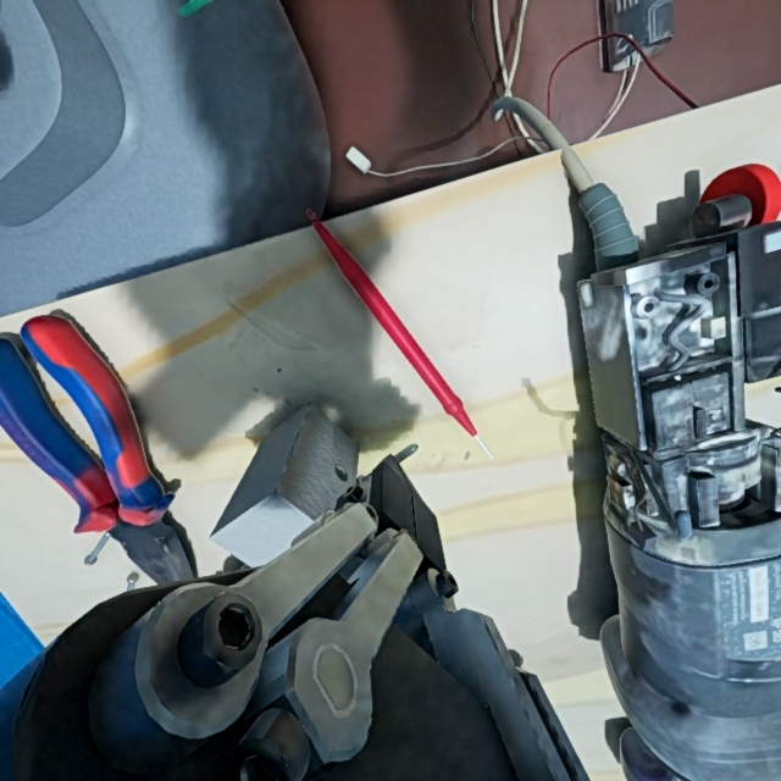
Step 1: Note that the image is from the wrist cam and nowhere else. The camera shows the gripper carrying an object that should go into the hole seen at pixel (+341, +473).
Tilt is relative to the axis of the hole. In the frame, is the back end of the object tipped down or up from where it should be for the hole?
up

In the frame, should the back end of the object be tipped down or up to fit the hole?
down

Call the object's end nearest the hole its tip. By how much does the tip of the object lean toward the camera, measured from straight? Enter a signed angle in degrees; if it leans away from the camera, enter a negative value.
-4.2°

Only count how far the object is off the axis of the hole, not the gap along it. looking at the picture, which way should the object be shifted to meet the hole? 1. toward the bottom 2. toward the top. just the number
2

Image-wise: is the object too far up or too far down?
Too far down

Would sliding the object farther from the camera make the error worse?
No
